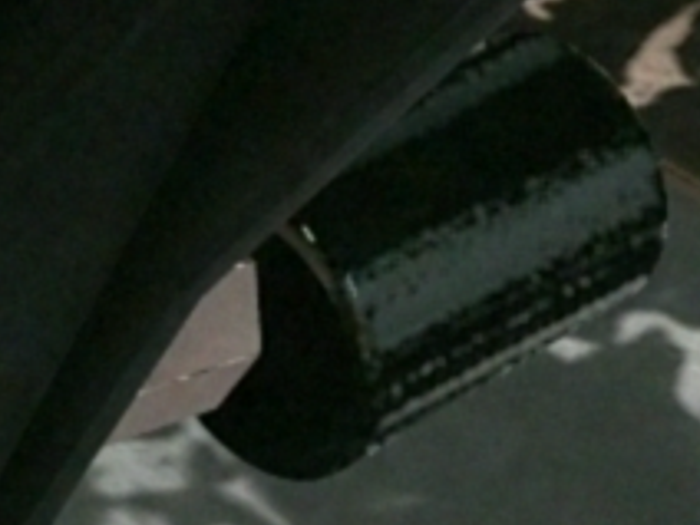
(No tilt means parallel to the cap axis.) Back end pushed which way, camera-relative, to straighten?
Away from the camera.

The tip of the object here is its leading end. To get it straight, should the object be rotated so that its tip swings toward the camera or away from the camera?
Toward the camera

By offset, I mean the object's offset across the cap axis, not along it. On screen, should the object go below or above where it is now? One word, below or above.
below

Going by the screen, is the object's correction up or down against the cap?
The correction is down on the screen.

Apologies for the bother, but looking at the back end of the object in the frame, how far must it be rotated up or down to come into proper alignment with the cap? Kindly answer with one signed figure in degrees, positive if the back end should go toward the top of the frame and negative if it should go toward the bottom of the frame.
-7.3°
